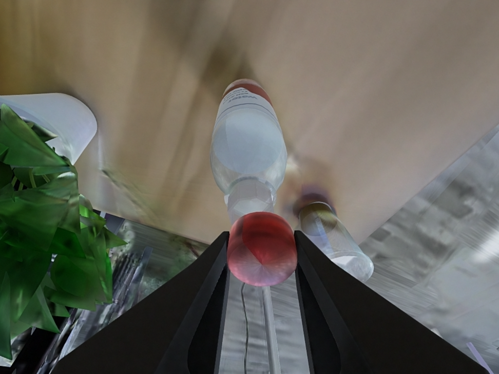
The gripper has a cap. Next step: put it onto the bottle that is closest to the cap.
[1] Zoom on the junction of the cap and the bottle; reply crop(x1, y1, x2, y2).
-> crop(200, 190, 320, 310)
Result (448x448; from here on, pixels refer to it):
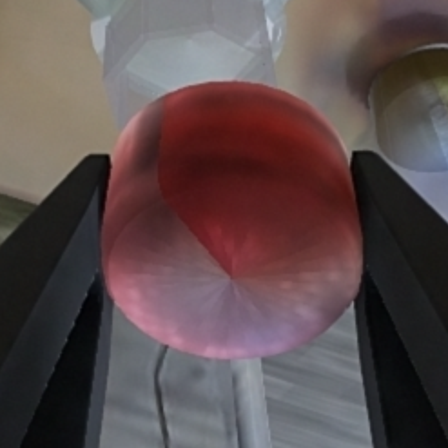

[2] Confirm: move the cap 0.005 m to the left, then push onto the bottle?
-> No. Swing the cap's tail end 3° to the right and 5° further from the camera, pivoting on its leading end. Then make that move, and push it straight on.
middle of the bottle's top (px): (191, 93)
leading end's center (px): (230, 177)
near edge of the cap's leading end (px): (224, 80)
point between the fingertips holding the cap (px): (231, 189)
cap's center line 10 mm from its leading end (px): (231, 233)
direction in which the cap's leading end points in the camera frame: [0.03, -0.51, 0.86]
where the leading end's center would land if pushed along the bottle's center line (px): (221, 93)
